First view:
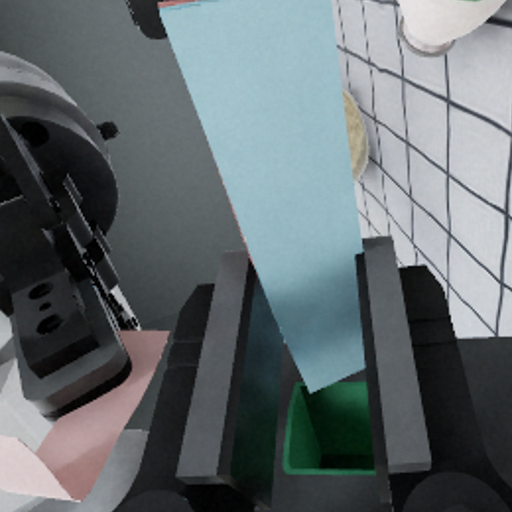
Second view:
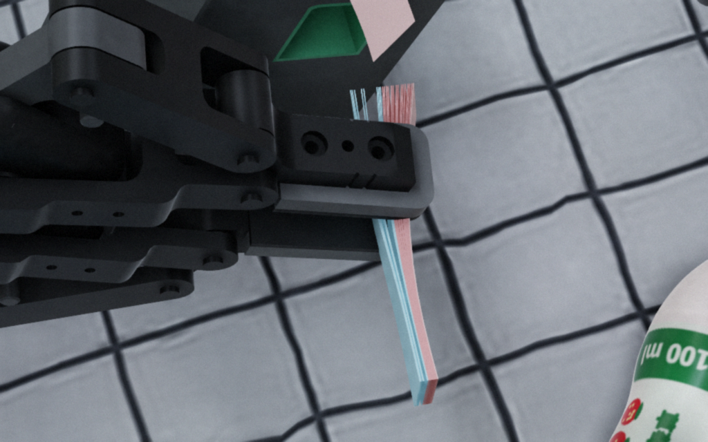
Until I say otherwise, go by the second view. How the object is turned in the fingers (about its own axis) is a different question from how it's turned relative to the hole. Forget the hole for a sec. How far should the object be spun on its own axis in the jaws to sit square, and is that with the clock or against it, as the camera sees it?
22 degrees with the clock
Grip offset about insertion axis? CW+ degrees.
-22°
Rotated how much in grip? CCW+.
+22°
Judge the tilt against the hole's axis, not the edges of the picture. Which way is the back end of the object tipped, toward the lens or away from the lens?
Toward the lens
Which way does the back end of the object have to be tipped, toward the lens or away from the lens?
Away from the lens
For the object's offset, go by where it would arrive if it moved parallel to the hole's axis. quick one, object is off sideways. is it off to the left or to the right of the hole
to the right
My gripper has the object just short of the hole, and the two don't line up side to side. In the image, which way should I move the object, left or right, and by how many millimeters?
Left, 6 mm
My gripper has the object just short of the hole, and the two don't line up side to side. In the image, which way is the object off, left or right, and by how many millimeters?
Right, 6 mm
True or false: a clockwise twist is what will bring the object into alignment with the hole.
True
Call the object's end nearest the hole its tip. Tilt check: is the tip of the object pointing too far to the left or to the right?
right
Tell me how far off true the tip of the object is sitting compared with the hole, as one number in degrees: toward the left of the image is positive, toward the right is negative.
-9°
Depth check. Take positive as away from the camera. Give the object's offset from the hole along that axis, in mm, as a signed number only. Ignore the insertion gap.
+4
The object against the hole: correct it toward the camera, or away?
toward the camera
